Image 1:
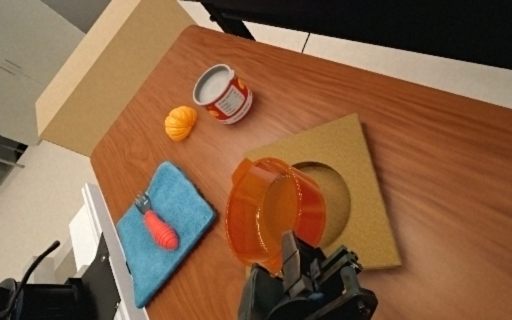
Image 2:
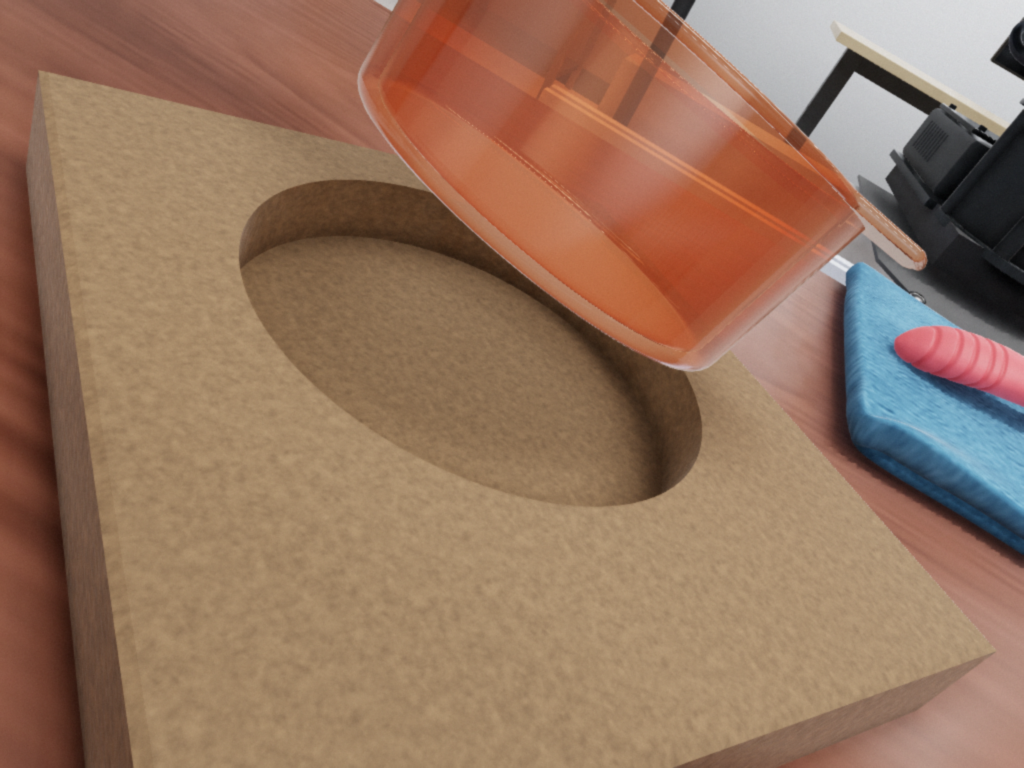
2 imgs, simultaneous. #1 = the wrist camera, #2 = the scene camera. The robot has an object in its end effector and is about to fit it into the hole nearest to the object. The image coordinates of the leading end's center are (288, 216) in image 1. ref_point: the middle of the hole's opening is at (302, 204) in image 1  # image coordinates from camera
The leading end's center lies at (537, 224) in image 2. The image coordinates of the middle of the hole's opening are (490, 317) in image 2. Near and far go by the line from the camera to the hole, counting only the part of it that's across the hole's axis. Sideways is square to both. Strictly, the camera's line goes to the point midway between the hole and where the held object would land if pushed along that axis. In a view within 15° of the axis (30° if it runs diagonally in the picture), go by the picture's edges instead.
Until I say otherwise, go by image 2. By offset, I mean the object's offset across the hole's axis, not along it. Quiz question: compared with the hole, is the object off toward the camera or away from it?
Away from it

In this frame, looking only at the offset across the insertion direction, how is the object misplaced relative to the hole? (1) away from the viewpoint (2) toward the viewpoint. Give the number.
1

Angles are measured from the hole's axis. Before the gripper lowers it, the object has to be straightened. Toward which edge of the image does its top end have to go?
Left

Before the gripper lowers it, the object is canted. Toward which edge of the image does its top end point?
Right

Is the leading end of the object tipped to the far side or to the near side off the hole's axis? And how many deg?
10.9° to the near side
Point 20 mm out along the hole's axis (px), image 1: (293, 198)
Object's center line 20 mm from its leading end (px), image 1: (272, 212)
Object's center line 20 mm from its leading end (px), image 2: (608, 138)
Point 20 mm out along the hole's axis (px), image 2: (540, 222)
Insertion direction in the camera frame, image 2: [-0.43, 0.73, 0.53]
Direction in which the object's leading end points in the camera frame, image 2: [-0.62, 0.71, 0.34]
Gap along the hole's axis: 13 mm
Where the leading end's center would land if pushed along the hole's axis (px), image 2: (507, 281)
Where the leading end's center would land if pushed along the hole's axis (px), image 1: (294, 219)
